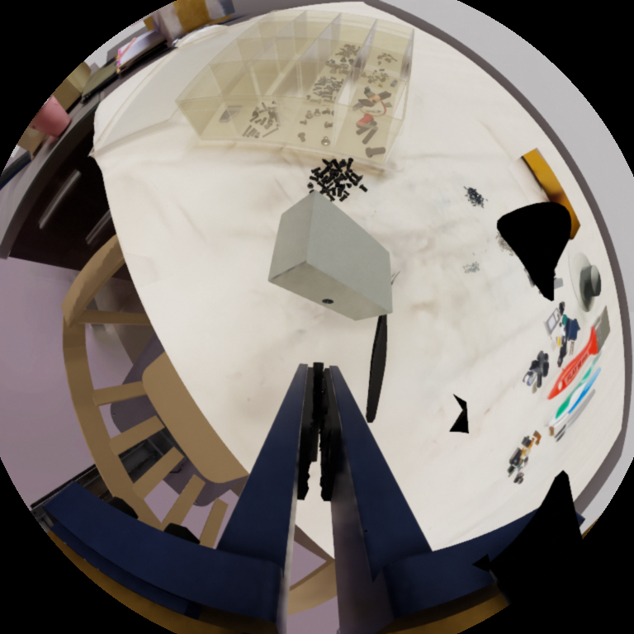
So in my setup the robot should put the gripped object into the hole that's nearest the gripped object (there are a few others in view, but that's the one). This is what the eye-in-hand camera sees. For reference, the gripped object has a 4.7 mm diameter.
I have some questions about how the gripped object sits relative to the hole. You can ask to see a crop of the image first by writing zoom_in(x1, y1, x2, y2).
zoom_in(230, 280, 420, 470)
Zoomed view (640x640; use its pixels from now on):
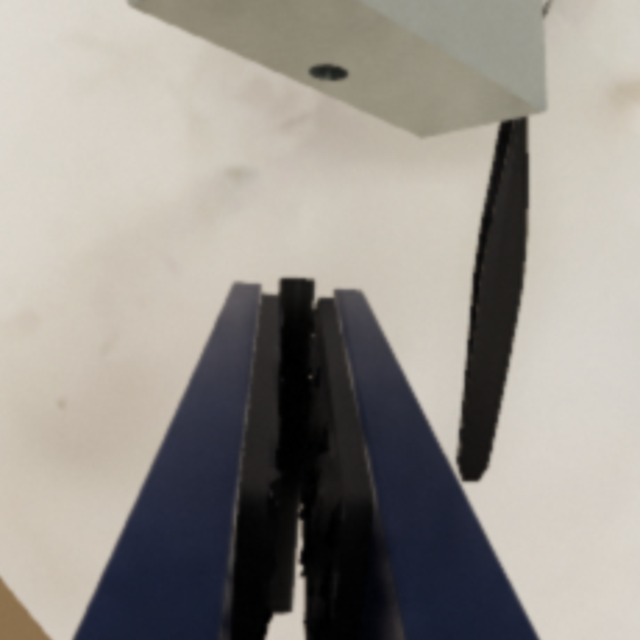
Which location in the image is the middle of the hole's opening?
x=328, y=72
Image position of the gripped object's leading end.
x=297, y=279
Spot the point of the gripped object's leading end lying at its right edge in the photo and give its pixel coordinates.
x=315, y=280
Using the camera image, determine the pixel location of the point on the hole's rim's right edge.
x=348, y=74
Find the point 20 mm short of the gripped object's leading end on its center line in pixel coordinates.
x=287, y=429
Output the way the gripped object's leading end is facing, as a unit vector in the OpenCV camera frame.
[0.07, -0.97, 0.25]
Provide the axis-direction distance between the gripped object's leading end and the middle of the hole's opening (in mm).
30
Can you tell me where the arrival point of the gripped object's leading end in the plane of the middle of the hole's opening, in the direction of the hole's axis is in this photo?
x=314, y=70
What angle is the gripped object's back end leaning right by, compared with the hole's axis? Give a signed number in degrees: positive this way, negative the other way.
1
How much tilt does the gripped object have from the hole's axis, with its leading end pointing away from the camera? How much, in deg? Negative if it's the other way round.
-4
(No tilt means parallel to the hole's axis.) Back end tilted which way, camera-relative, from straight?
Away from the camera.
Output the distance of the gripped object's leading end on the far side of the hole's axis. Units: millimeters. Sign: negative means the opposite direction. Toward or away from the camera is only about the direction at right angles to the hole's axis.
0
